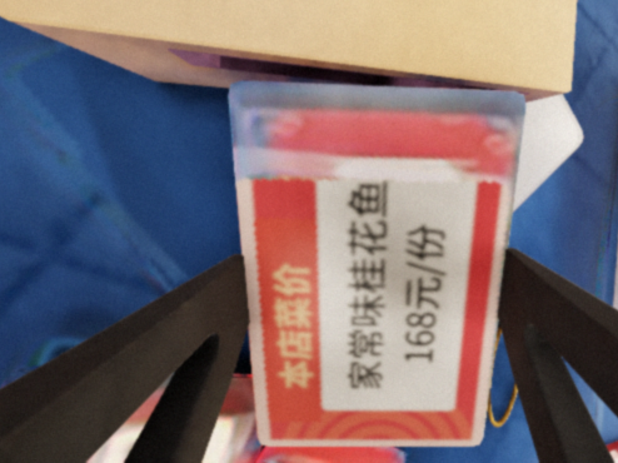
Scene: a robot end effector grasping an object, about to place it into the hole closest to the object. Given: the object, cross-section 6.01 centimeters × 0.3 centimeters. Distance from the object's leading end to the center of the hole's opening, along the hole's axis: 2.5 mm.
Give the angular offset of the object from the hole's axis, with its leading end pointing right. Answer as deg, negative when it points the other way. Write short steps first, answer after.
Leading end at (380, 86)
50 mm back along its center line: (375, 301)
If it were straight, that would be at (370, 326)
The difference has a component of 3.6 px right
At about 4.45 px/mm, that's 3.6 / 4.45 = 0.8 mm
Its tail end leans asin(0.8 / 50) = 1° that way, so its leading end points left
So: -1
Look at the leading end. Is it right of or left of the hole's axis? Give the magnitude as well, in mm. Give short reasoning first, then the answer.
Leading end at (380, 86), hole at (378, 80)
Gap along the axis ≈ 2.5 mm
Pushed straight in, it lands at (380, 73)
Its miss has a component of 2.2 px right
Scale that way ≈ 4.7 px/mm
Offset = 2.2 / 4.7 = 0.5 mm
So: right, 0.5 mm
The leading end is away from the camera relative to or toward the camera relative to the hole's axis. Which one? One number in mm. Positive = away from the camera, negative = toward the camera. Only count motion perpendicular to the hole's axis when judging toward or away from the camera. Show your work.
Leading end at (380, 86), hole at (378, 80)
Gap along the axis ≈ 2.5 mm
Pushed straight in, it lands at (380, 73)
Its miss has a component of 7.0 px toward the camera
Scale that way ≈ 1.37 px/mm
Offset = 7.0 / 1.37 = 5.1 mm
So: -5.1
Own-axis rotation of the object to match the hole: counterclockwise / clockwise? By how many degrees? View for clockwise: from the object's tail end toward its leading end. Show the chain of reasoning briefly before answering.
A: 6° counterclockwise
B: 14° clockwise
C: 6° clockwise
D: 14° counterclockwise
Across its leading end, its midline runs from (234, 80) to (521, 91)
Matched to the hole, that would run from (216, 76) to (503, 93)
So it's rolled about 14° counterclockwise
So: B
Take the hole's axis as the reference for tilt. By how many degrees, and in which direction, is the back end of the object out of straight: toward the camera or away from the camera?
9°, away from the camera
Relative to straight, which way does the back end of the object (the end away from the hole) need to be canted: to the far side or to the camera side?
Camera side
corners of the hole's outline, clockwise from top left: (199, 53), (514, 91), (493, 98), (218, 67)
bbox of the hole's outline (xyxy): [199, 53, 514, 98]
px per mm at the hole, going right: 4.5
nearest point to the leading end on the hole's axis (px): (377, 91)
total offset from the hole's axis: 5.1 mm
